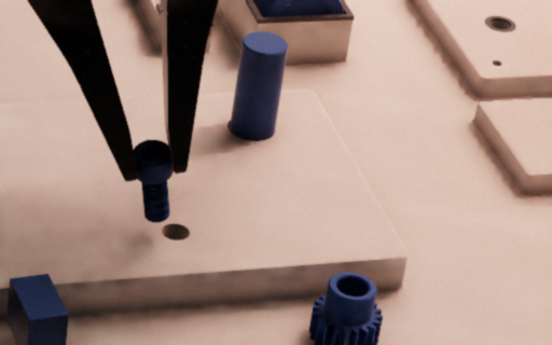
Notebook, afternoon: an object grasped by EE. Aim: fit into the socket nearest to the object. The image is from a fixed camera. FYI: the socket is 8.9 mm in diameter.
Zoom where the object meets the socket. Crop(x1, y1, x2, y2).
crop(60, 120, 200, 260)
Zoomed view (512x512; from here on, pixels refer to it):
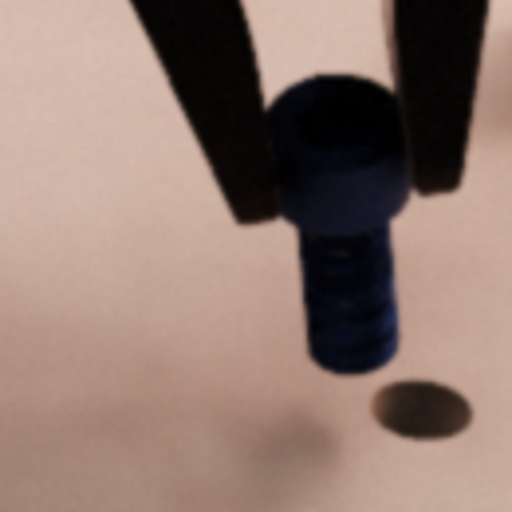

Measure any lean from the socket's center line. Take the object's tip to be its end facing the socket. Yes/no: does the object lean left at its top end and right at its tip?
yes

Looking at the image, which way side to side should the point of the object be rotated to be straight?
Left

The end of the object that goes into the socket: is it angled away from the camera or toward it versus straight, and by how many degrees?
Away from the camera, 11°

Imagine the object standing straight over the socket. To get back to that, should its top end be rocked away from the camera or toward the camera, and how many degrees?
Away from the camera, 11 degrees.
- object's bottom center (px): (354,347)
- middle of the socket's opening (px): (420,409)
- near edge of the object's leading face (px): (351,380)
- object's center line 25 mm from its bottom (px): (339,145)
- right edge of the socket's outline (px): (471,415)
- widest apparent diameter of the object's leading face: 92 px
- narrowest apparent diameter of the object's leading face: 65 px
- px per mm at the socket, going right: 11.2

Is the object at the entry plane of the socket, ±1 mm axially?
no
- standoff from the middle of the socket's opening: 6.2 mm
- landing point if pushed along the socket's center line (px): (347,404)
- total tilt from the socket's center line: 14 deg
